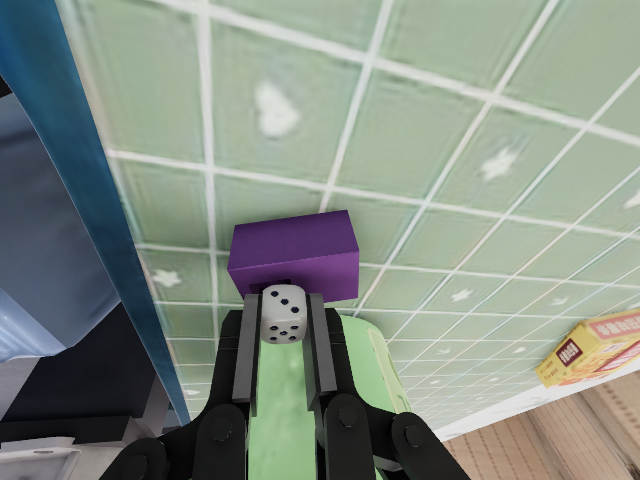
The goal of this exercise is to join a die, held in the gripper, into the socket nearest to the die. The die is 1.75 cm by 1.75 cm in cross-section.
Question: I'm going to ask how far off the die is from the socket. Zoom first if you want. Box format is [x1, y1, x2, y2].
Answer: [240, 240, 360, 360]
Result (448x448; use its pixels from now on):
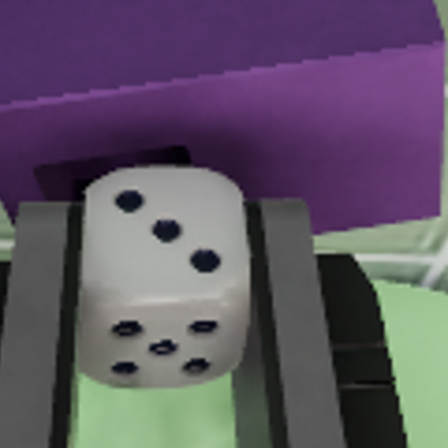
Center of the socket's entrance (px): (125, 199)
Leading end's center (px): (160, 211)
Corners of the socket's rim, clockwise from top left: (29, 166), (186, 143), (210, 228), (69, 249)
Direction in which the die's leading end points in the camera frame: [-0.13, -0.65, 0.75]
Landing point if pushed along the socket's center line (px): (159, 177)
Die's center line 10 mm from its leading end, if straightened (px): (161, 290)
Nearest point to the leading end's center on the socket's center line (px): (124, 233)

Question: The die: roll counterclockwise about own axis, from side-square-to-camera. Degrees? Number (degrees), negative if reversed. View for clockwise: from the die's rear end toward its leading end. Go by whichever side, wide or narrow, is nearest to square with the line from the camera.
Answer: -4

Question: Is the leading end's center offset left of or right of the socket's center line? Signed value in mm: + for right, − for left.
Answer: 4.1

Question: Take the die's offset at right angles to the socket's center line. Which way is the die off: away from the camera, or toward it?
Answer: toward

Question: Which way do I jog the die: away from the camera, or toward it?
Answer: away

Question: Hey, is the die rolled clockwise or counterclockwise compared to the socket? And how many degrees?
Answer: 14° clockwise

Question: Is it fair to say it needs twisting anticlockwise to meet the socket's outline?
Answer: Yes
